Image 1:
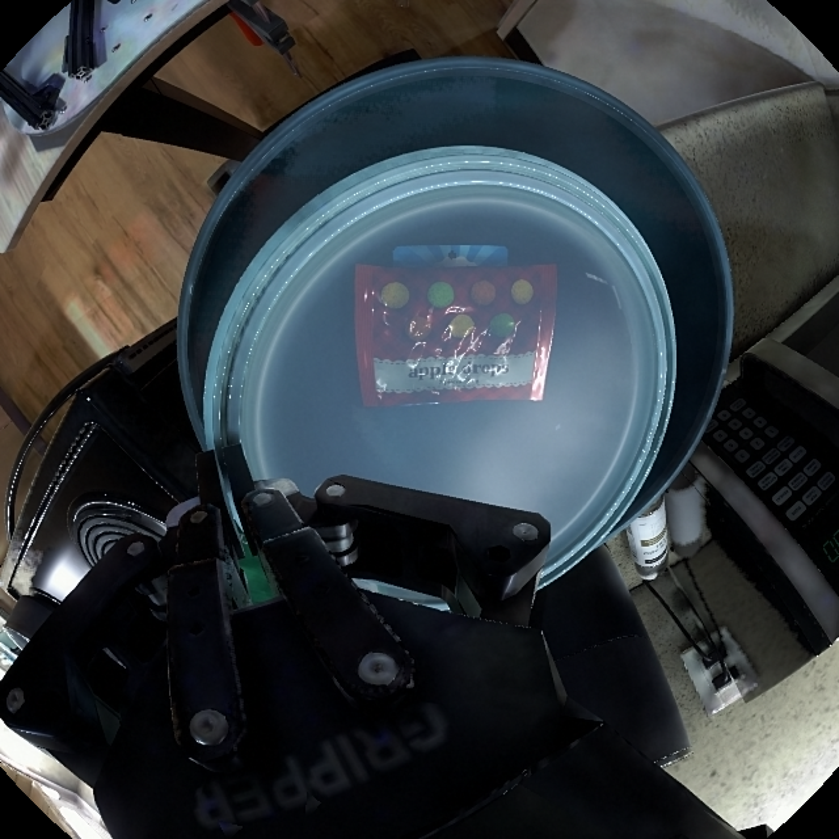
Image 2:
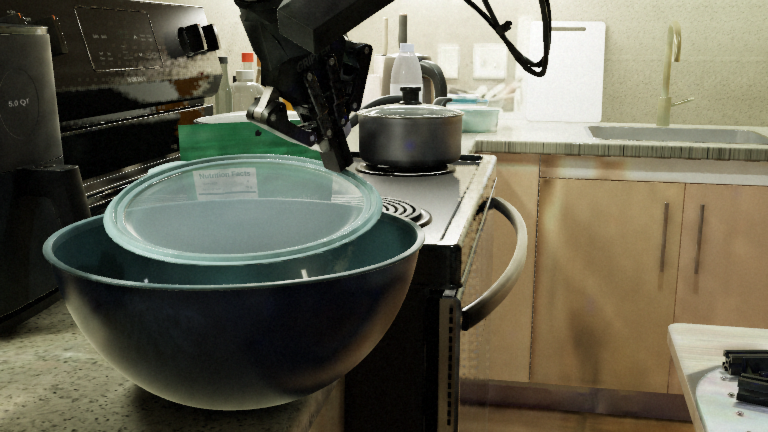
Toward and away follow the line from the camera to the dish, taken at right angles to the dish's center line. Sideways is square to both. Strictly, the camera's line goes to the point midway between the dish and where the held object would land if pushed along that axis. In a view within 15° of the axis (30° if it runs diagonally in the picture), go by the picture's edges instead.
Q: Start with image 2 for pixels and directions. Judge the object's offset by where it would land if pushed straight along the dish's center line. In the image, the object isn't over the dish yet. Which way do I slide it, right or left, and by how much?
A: Left, 4 mm

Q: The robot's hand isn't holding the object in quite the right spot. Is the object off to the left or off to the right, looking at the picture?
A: It's off to the right.

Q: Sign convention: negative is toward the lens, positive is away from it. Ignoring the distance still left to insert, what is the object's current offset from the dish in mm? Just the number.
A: 16

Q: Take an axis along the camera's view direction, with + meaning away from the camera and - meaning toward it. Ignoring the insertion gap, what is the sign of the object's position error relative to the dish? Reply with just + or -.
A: +

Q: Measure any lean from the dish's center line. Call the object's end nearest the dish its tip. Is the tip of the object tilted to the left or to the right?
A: The tip is tilted to the right.

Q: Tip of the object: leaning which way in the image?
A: Right

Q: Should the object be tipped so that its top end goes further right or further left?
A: right

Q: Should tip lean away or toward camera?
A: toward
